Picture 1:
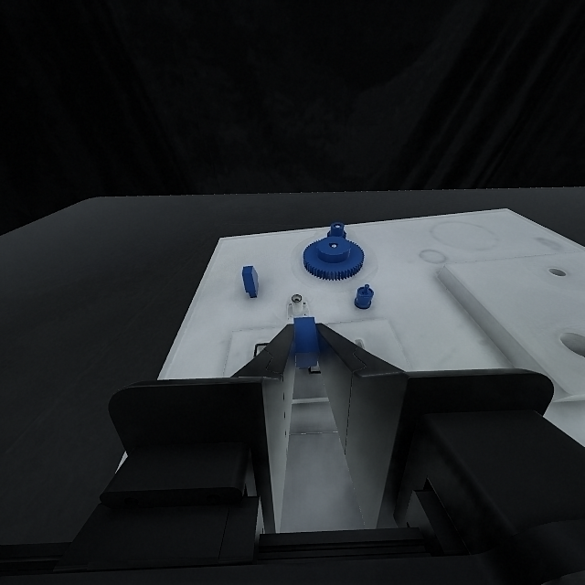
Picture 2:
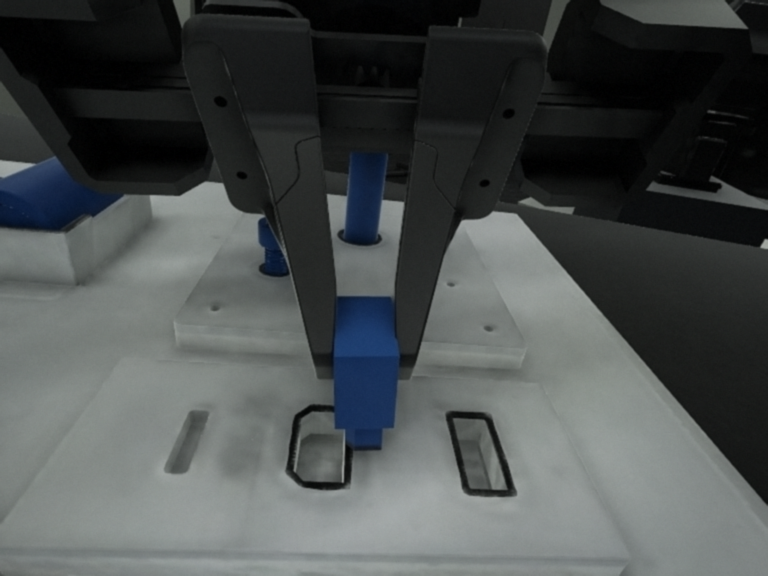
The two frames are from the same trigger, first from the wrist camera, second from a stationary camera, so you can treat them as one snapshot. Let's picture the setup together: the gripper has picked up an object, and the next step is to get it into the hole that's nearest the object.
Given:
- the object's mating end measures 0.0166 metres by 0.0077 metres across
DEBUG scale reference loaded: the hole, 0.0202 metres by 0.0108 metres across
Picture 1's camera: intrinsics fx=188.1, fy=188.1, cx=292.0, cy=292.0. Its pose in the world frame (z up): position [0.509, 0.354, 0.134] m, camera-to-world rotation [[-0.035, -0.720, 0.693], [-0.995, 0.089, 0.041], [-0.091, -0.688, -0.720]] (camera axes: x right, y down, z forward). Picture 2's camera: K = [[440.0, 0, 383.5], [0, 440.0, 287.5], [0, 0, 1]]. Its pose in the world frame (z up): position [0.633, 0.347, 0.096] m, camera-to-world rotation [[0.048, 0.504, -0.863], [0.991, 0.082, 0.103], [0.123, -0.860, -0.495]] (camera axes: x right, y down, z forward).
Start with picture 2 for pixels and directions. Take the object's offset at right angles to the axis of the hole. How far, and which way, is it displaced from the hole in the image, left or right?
8.7 mm right
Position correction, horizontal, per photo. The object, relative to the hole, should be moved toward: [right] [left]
Left
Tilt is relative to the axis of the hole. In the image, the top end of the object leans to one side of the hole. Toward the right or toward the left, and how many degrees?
Toward the left, 5°
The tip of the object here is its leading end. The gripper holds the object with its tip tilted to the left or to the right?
The tip is tilted to the right.
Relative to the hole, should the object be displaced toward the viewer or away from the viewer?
Toward the viewer
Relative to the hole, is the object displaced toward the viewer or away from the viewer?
Away from the viewer
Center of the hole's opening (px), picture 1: [317, 355]
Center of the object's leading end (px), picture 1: [304, 355]
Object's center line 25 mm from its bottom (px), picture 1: [305, 335]
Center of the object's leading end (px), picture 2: [362, 421]
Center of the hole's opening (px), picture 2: [321, 442]
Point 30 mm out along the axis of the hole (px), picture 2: [329, 336]
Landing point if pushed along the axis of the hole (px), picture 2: [360, 437]
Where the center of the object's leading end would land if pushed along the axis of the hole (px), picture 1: [304, 359]
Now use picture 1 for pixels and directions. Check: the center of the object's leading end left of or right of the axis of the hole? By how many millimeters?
Left, 8.7 mm
